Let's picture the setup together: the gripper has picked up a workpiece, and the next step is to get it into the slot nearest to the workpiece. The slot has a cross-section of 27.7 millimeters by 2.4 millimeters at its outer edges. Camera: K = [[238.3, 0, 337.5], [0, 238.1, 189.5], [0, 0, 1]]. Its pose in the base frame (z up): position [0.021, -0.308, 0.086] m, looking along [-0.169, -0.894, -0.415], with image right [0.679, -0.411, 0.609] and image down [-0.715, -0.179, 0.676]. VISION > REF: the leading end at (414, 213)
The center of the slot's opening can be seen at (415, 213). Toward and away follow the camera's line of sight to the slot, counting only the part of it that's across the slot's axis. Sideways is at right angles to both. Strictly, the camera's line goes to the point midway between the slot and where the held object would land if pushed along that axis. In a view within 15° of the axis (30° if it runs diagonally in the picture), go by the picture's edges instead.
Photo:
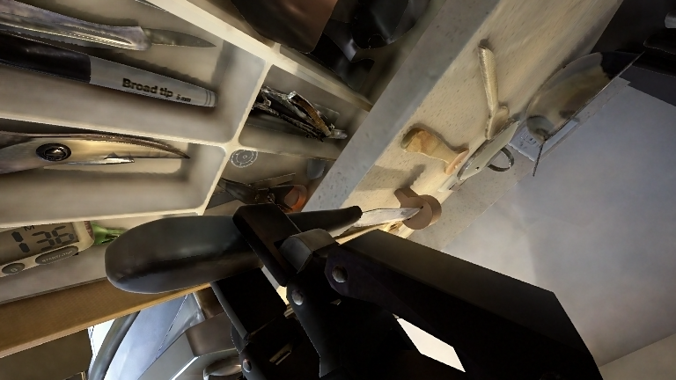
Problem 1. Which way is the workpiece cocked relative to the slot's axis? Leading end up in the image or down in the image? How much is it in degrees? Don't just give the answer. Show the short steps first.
Leading end at (414, 213)
50 mm back along its center line: (398, 216)
If it were straight, that would be at (399, 218)
The difference has a component of 2.3 px up in the image
At about 0.92 px/mm, that's 2.3 / 0.92 = 2.5 mm
Its tail end leans asin(2.5 / 50) = 3° that way, so its leading end points down in the image
Final answer: Down, 3 degrees
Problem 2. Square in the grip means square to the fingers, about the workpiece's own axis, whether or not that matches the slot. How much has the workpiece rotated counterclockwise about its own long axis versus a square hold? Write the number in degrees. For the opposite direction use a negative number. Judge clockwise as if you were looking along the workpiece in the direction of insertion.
-13
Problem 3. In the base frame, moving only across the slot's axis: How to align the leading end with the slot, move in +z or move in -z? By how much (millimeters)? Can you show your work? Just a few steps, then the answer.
Move down in the image ≈ 0.0 mm, along [-0.41, -0.12, 0.90]
Move away from the camera ≈ -0.3 mm, along [-0.86, -0.26, -0.43]
z: 0.0 × 0.9 + -0.3 × -0.43 = 0.1 mm
Final answer: +z, 0.1 mm
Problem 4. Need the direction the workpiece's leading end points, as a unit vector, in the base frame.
[0.26, -0.96, 0.04]
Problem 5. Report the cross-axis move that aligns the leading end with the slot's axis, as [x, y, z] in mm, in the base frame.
[0.2, 0.1, 0.1]
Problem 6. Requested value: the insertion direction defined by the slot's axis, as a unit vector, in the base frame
[0.29, -0.96, 0.00]
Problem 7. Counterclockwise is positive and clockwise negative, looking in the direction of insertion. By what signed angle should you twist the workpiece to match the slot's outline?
+5°
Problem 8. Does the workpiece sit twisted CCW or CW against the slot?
It sits twisted 5° CW.
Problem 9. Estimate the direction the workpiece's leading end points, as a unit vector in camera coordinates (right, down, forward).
[0.60, 0.01, 0.80]
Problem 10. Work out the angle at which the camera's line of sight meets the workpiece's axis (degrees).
20 degrees
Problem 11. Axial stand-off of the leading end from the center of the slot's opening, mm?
Can't tell exactly from this far: roughly 0 to 20 mm. A closer look would settle it.
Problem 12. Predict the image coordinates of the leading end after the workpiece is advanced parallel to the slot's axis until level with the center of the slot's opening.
(414, 213)
